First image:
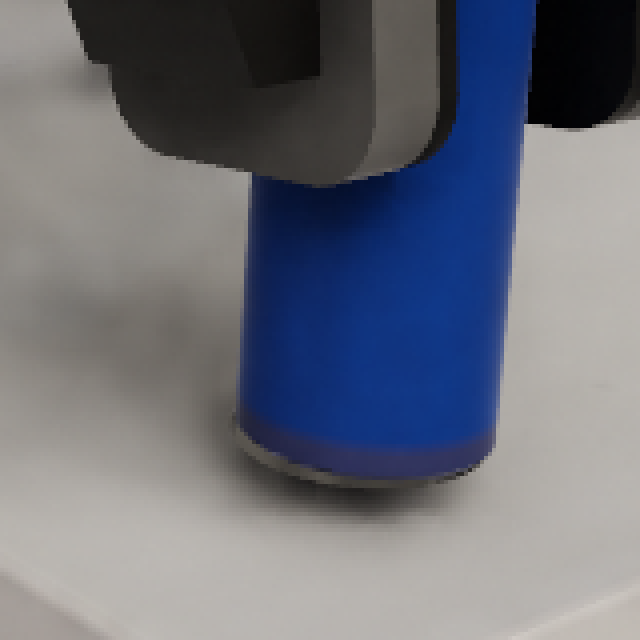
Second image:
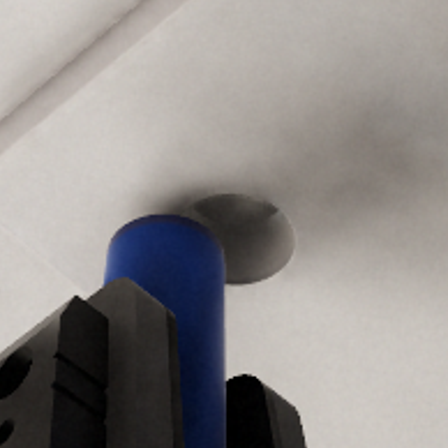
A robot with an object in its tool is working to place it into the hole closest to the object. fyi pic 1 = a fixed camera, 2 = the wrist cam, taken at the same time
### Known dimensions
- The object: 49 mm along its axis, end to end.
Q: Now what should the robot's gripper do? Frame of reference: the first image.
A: Tilt the object's tail end 3° closer to the camera, pivoting on its leading end. Shift the object 9.1 mm farther from the camera. Then slide it straight in.
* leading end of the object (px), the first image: (363, 432)
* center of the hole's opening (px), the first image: (358, 431)
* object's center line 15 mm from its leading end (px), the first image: (380, 210)
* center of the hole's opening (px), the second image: (232, 241)
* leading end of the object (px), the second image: (165, 255)
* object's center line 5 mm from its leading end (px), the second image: (163, 281)
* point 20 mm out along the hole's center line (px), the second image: (227, 346)
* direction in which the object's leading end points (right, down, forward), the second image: [0.14, -0.65, 0.75]
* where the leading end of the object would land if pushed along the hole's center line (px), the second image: (167, 236)
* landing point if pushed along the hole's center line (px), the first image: (360, 490)
